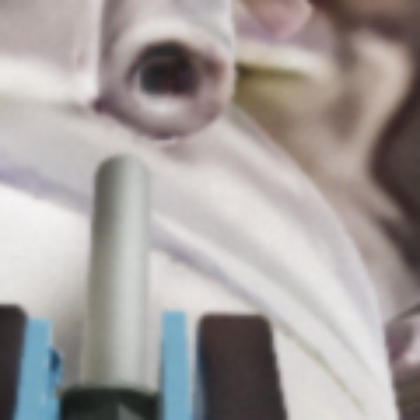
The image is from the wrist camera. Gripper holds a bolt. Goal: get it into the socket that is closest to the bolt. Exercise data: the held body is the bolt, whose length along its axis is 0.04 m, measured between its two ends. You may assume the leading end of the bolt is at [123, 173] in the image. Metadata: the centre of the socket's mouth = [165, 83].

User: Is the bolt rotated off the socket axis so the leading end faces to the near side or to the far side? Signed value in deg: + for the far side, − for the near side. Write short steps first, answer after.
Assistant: Leading end at [123, 173]
30 mm back along its center line: [113, 391]
If it were straight, that would be at [110, 366]
The difference has a component of 26.3 px to the far side
At about 8.59 px/mm, that's 26.3 / 8.59 = 3.1 mm
Its back end leans asin(3.1 / 30) = 6° that way, so its leading end points to the near side
Answer: -6
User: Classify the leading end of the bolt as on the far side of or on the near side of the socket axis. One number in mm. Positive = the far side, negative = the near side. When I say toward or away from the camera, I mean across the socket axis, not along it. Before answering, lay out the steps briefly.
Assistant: Leading end at [123, 173], socket at [165, 83]
Gap along the axis ≈ 7.1 mm
Pushed straight in, it lands at [126, 135]
Its miss has a component of 54.2 px to the far side
Scale that way ≈ 7.9 px/mm
Offset = 54.2 / 7.9 = 6.9 mm
Answer: 6.9
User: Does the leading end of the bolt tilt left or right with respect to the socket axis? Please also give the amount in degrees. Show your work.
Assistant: Leading end at [123, 173]
30 mm back along its center line: [113, 391]
If it were straight, that would be at [110, 366]
The difference has a component of 3.3 px right
At about 11.25 px/mm, that's 3.3 / 11.25 = 0.3 mm
Its back end leans asin(0.3 / 30) = 1° that way, so its leading end points left
Answer: Left, 1°
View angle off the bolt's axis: 40°
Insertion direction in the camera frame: [0.05, -0.49, 0.87]
